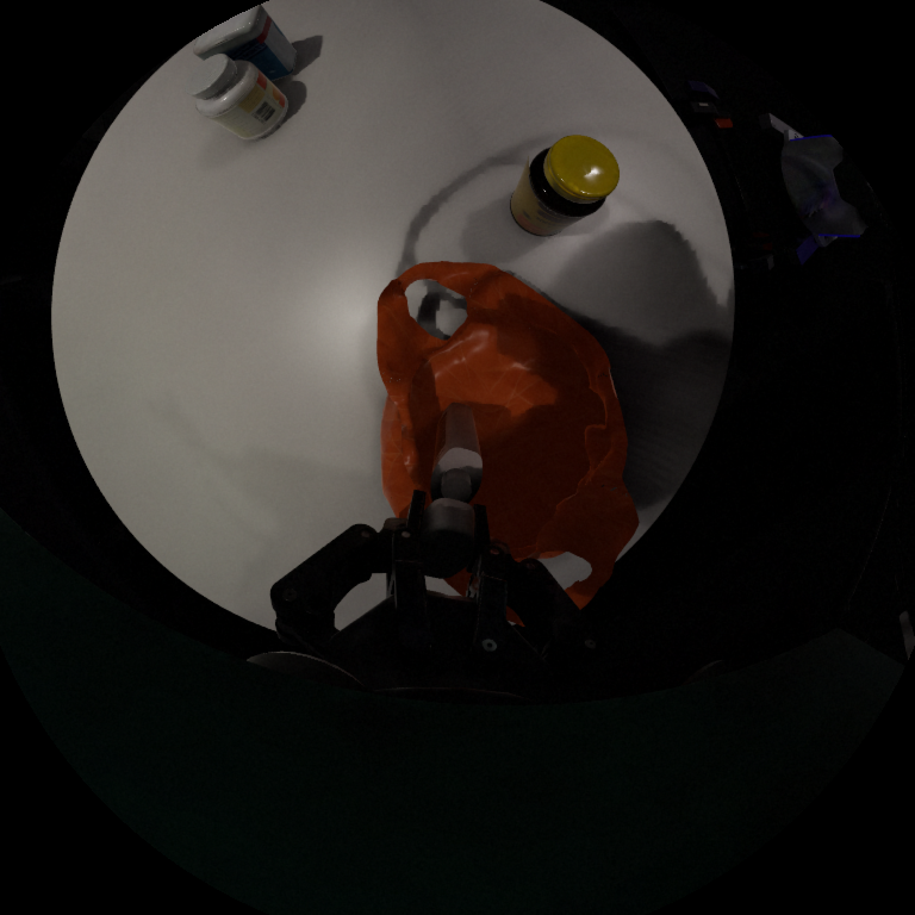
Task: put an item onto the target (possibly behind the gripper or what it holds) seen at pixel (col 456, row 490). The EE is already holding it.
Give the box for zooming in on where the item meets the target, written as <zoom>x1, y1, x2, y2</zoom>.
<zoom>380, 450, 500, 570</zoom>
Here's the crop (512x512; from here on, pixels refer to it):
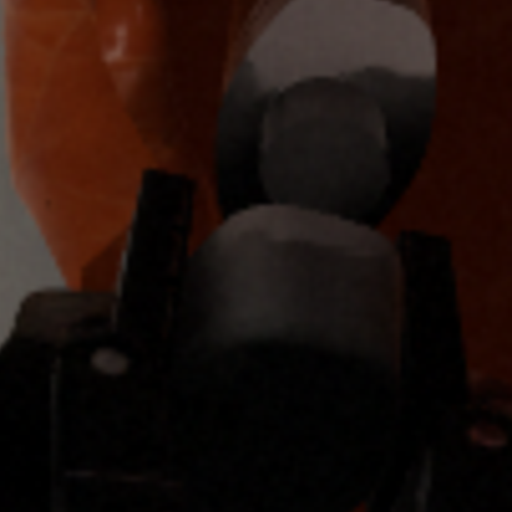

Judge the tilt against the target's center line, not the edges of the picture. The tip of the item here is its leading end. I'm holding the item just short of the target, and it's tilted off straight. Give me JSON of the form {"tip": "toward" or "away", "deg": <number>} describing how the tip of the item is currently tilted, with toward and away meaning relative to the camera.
{"tip": "toward", "deg": 12}

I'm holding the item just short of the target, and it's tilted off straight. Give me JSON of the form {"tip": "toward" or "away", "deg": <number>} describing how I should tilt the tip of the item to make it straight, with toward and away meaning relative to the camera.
{"tip": "away", "deg": 12}

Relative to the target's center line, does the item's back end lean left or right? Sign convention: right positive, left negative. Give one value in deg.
-3

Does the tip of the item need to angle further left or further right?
Further left

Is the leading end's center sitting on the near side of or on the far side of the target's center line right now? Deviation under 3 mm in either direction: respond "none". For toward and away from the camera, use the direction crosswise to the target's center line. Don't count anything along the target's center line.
Far side

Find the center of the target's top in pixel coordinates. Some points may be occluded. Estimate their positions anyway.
(324, 173)

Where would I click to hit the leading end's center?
(276, 327)

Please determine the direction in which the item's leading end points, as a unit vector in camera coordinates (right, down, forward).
[0.05, -0.62, 0.79]

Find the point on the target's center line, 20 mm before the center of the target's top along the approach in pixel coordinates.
(326, 255)

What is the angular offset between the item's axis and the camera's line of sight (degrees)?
50°

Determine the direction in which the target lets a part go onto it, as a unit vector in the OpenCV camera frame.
[-0.01, -0.44, 0.90]

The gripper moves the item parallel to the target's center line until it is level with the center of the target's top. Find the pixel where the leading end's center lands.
(278, 237)

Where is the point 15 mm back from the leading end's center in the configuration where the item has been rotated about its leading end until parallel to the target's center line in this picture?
(274, 401)
